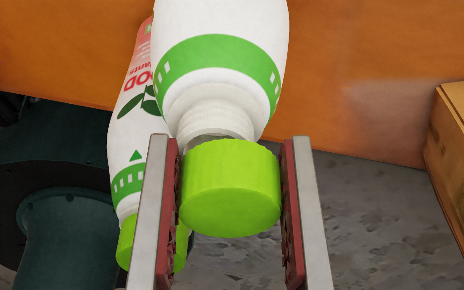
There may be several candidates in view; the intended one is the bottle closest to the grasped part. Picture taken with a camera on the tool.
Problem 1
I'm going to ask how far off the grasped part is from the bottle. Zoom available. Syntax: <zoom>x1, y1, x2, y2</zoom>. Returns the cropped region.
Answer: <zoom>130, 80, 330, 280</zoom>
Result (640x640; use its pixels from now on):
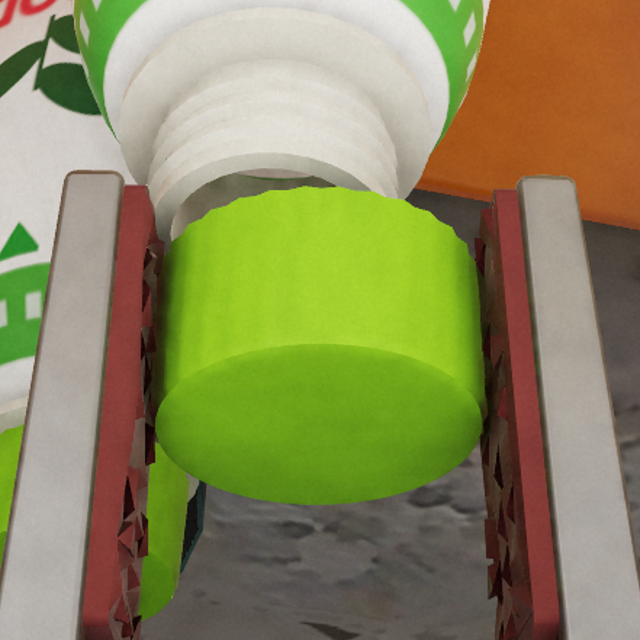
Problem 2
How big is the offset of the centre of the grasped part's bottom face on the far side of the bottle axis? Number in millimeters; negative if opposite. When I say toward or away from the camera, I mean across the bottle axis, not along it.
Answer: -0.2
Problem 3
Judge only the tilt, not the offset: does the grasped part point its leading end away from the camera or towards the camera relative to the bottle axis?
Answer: Towards
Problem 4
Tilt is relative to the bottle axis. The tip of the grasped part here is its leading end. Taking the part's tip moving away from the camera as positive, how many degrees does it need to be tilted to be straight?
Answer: 5°
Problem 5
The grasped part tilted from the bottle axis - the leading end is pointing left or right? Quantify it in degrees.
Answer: Left, 1°
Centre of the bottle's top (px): [271, 240]
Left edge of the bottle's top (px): [148, 238]
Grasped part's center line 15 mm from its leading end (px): [318, 422]
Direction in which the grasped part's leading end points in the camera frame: [-0.01, -0.78, 0.63]
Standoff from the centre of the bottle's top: 6.5 mm
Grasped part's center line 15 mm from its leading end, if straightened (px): [317, 414]
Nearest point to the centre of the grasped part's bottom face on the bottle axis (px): [269, 288]
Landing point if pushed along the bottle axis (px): [318, 240]
